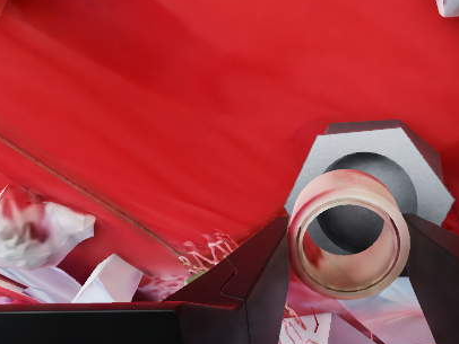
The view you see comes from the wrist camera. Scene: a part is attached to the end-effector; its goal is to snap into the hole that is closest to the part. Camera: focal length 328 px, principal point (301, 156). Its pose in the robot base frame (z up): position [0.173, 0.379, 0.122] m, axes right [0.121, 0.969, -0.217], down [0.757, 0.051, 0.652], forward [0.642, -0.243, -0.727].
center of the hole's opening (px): (363, 203)
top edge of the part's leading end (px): (345, 168)
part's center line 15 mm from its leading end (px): (347, 242)
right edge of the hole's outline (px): (418, 205)
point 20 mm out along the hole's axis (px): (360, 211)
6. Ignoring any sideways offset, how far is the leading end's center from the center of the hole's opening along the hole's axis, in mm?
Unclear from nearly end-on: probably 2 to 15 mm. A look from the side would help.
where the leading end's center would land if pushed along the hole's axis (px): (347, 215)
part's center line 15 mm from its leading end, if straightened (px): (338, 228)
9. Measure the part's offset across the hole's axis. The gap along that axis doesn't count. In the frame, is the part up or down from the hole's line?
It's down from the line in the frame.
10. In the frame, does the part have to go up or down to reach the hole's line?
It has to go up in the frame.
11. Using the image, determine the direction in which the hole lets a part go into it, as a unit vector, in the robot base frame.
[0.66, 0.00, -0.75]
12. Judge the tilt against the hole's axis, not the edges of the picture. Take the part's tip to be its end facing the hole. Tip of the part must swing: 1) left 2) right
2
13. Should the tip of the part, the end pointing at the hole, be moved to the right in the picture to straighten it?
Yes
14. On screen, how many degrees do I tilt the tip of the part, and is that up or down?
16°, down
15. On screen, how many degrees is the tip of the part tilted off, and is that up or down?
16°, up
